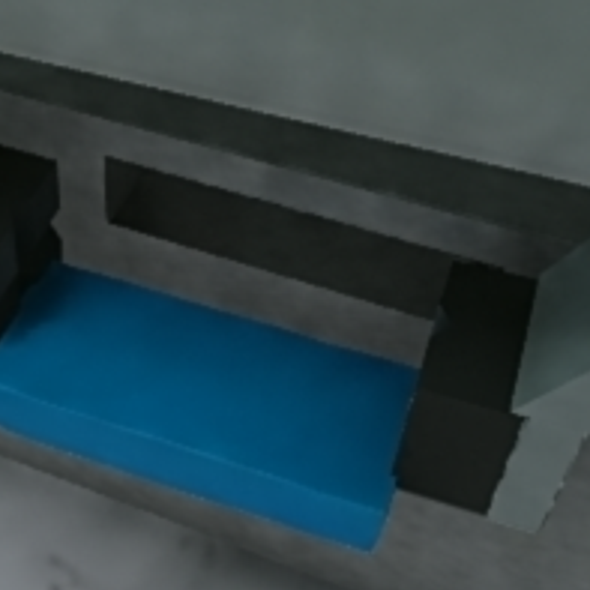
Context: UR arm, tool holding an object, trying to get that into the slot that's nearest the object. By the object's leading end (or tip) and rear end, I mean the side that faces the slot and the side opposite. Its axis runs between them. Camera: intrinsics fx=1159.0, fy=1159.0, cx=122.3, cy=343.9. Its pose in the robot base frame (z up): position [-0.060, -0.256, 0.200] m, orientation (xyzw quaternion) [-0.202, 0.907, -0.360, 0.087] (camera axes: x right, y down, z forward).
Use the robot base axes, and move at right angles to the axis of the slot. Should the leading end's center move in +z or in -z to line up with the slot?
+z
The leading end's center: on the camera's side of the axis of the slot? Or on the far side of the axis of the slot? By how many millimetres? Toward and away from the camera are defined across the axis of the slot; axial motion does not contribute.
Far side, 4.0 mm
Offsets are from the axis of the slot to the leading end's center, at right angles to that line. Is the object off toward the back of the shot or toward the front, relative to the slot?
Toward the back
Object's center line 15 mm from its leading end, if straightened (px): (173, 430)
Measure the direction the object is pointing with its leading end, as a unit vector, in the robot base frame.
[0.07, -1.00, -0.02]
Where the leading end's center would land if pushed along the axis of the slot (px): (269, 261)
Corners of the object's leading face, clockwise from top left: (48, 257), (429, 370), (415, 413), (48, 301)
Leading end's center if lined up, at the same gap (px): (248, 316)
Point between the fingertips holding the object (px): (208, 390)
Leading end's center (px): (228, 333)
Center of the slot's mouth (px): (289, 243)
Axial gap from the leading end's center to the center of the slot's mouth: 12.9 mm
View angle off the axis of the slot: 43 degrees
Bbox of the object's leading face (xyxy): [48, 257, 429, 413]
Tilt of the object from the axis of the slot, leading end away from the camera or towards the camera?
Away
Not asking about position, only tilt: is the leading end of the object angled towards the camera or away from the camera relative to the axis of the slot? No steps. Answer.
Away
